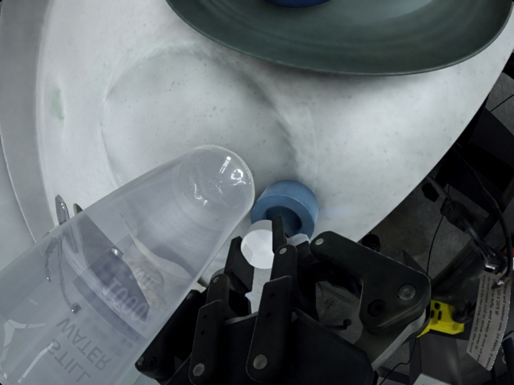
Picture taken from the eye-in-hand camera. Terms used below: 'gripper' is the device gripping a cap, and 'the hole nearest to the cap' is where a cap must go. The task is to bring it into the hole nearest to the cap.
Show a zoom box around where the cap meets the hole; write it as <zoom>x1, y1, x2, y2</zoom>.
<zoom>220, 150, 330, 260</zoom>
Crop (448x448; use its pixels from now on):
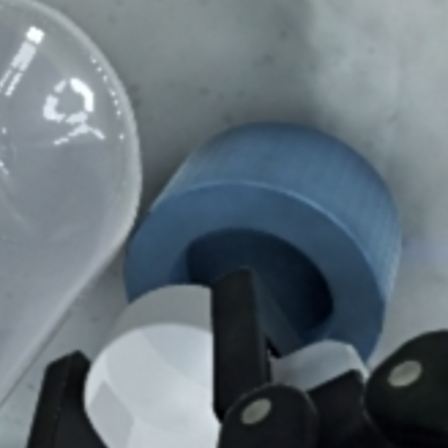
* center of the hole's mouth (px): (249, 302)
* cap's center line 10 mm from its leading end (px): (180, 387)
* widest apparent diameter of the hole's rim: 171 px
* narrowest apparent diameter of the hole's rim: 136 px
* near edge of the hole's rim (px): (281, 238)
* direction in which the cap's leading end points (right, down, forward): [0.16, -0.20, 0.97]
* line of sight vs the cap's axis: 24.9°
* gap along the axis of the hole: 9.4 mm
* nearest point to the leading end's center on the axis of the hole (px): (234, 333)
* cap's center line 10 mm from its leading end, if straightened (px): (169, 398)
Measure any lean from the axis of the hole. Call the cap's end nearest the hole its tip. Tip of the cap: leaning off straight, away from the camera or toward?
Away
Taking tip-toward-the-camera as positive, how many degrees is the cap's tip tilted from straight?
-18.1 degrees
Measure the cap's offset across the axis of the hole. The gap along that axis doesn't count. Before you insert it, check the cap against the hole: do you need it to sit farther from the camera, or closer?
Closer
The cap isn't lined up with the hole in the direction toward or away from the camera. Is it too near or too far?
Too far
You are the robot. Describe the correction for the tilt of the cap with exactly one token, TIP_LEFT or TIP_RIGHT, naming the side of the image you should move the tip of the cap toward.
TIP_RIGHT
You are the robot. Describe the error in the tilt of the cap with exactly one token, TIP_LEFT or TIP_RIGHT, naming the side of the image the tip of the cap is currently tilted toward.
TIP_LEFT
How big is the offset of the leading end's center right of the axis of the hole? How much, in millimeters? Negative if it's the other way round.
-4.9
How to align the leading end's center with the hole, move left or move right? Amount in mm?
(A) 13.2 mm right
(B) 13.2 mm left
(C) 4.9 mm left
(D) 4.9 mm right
D
